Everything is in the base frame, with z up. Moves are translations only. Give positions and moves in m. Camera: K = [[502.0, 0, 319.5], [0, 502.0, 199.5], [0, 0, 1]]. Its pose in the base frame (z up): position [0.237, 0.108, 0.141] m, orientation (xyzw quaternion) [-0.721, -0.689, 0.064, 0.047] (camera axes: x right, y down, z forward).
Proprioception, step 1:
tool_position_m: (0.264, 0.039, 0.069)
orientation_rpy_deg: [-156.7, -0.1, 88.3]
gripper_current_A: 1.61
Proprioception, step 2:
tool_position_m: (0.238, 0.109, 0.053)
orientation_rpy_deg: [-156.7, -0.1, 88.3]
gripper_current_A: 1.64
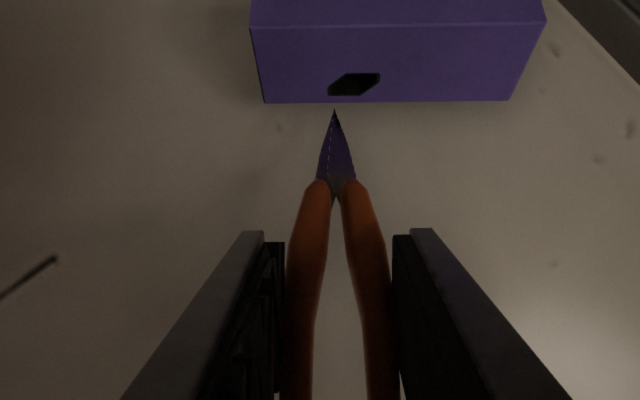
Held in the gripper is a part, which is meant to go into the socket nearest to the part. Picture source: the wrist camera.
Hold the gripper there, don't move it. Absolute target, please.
(0.238, 0.109, 0.053)
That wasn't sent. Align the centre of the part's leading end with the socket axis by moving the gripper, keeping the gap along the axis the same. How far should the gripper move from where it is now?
(-0.002, 0.005, 0.005)
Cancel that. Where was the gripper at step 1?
(0.264, 0.039, 0.069)
